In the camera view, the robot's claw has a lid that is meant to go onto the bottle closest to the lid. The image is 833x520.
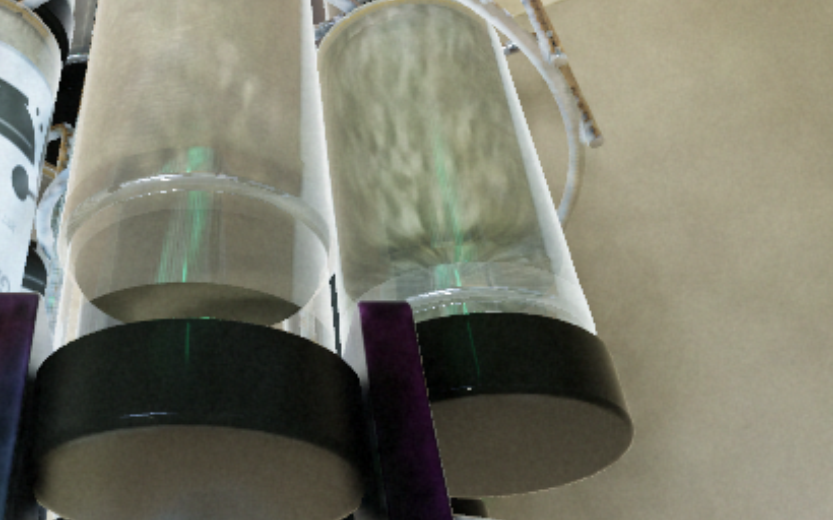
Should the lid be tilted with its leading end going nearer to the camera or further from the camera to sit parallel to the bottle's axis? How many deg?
0°

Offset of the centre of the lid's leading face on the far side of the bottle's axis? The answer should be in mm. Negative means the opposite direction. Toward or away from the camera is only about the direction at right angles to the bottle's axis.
+2

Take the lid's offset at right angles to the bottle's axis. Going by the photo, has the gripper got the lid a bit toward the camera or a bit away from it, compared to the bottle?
A bit away from the camera, 2 mm.
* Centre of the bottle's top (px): (196, 280)
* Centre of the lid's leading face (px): (197, 396)
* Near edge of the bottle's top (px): (198, 207)
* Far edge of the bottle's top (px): (195, 339)
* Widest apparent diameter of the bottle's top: 245 px
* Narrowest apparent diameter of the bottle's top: 130 px
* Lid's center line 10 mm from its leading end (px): (195, 472)
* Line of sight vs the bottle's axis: 59°
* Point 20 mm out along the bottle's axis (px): (192, 413)
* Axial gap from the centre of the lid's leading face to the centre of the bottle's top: 17 mm
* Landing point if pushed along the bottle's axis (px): (200, 288)
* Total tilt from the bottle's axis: 0°
